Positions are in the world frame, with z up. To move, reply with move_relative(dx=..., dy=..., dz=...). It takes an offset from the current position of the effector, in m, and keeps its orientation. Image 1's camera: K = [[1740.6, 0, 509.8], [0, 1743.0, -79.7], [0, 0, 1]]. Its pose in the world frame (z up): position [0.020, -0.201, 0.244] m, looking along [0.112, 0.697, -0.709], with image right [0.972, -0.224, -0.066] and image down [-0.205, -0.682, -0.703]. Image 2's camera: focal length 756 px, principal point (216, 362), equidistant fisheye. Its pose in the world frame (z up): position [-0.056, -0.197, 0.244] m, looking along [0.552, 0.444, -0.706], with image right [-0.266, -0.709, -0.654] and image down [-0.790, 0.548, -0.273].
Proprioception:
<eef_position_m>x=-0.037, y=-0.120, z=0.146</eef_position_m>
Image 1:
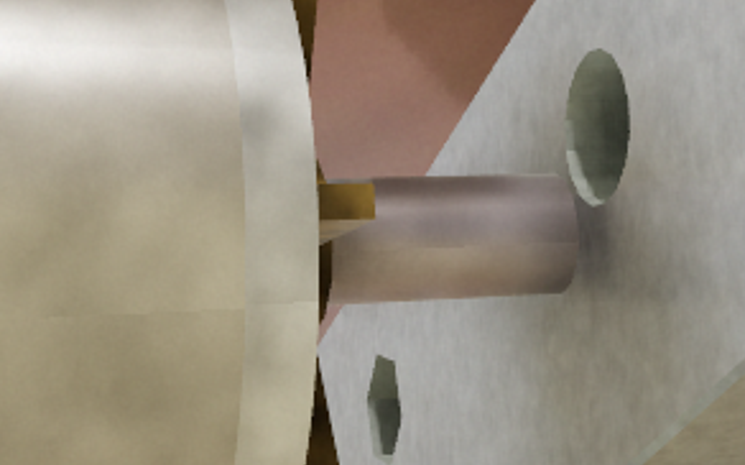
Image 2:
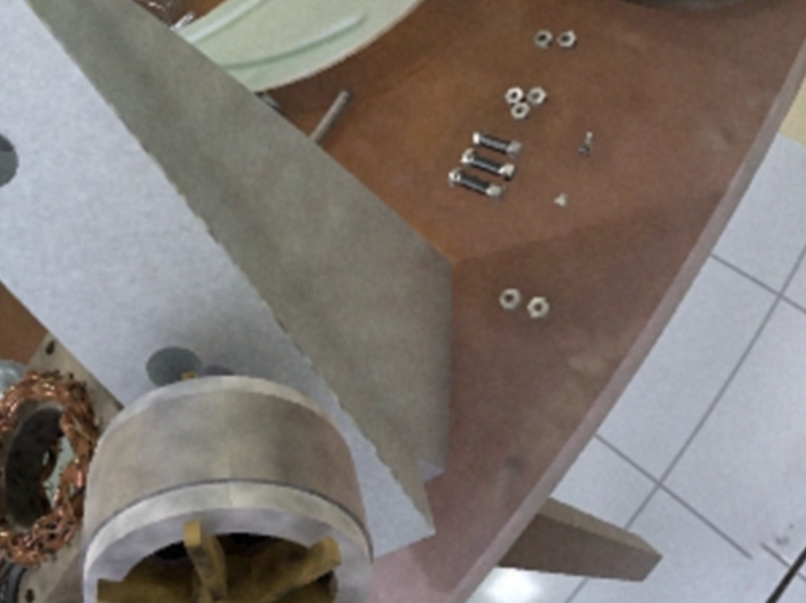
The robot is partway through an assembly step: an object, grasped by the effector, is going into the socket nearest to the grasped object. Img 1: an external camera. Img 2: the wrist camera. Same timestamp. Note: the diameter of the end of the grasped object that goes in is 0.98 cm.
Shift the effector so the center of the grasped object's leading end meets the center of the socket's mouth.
move_relative(dx=0.005, dy=0.005, dz=0.006)
